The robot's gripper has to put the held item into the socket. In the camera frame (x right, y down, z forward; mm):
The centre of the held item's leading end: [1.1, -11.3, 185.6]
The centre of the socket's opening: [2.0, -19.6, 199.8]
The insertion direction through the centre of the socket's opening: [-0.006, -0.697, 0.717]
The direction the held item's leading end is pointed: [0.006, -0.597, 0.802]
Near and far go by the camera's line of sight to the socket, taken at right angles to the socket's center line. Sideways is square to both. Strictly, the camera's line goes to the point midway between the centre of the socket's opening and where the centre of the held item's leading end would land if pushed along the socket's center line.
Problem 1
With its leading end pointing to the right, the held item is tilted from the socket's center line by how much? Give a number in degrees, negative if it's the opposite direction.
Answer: 1

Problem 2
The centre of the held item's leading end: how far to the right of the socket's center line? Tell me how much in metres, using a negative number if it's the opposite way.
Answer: -0.0009

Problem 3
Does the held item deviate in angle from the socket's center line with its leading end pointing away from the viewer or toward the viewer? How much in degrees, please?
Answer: 8° away

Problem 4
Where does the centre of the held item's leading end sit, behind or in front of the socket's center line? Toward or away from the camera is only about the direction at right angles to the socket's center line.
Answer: In front
